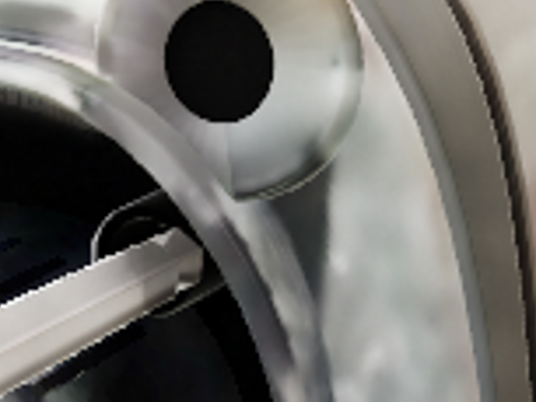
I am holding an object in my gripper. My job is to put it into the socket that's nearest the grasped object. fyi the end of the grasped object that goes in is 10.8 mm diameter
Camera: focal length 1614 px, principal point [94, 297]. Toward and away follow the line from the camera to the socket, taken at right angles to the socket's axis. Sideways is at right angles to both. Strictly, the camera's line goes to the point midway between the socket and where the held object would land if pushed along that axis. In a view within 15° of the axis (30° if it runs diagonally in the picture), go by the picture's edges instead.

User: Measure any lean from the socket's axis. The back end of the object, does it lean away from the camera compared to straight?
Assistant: No
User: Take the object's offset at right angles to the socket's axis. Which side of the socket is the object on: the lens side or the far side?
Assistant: the lens side
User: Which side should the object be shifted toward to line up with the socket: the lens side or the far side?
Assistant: the far side
